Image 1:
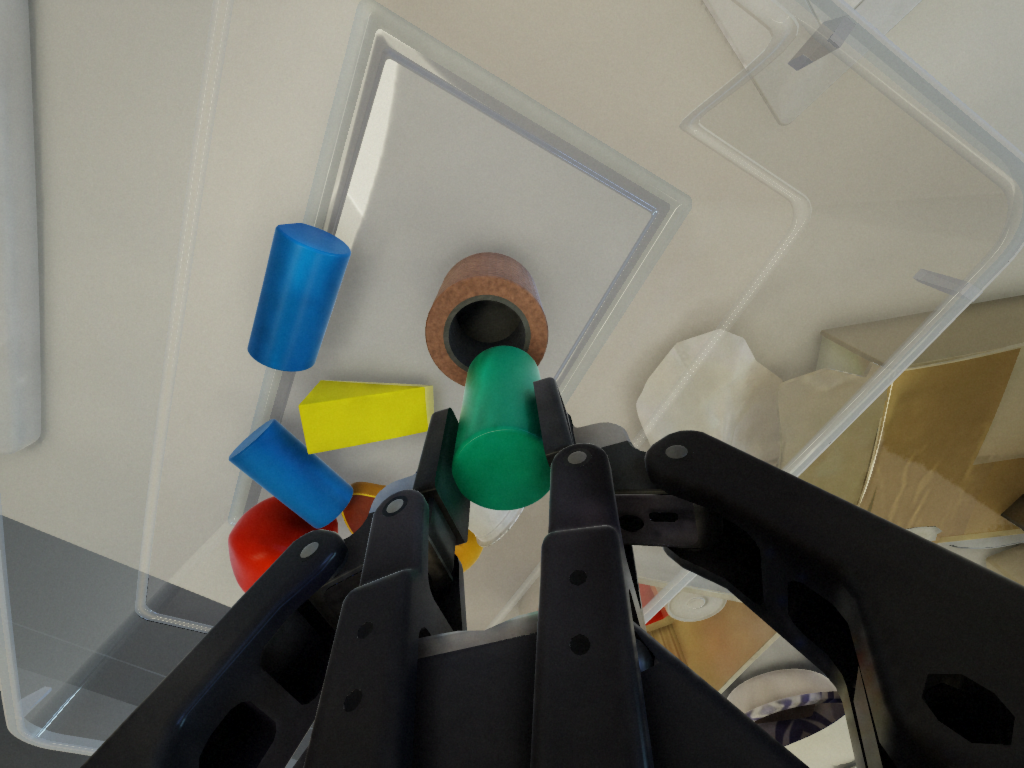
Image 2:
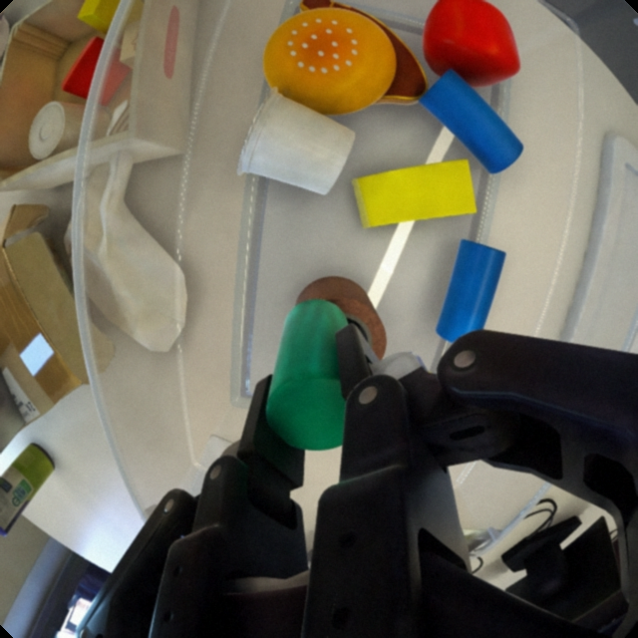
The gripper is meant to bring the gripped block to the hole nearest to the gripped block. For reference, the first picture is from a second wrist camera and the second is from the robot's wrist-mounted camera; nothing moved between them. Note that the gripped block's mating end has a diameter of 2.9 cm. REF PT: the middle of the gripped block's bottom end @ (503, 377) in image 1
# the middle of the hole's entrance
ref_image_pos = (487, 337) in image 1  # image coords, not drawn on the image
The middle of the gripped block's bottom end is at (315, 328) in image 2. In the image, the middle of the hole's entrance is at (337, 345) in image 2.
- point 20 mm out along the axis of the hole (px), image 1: (485, 359)
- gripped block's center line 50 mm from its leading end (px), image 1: (504, 453)
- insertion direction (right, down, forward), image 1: [-0.03, -0.48, 0.88]
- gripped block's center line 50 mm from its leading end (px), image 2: (316, 394)
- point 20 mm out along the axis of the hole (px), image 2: (339, 366)
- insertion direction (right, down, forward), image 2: [0.00, -0.36, 0.93]
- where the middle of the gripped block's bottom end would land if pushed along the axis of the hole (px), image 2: (316, 323)
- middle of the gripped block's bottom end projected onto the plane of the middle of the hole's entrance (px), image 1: (503, 370)
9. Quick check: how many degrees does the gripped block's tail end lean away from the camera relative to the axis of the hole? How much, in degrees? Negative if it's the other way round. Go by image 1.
-1
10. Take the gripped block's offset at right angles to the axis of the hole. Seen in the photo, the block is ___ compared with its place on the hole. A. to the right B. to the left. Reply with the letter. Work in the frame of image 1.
A
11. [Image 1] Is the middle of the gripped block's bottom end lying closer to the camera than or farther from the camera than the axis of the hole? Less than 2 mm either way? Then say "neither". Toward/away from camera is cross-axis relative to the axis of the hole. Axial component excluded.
farther
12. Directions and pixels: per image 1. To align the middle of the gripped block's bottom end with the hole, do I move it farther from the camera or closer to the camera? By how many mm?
closer, 14.2 mm
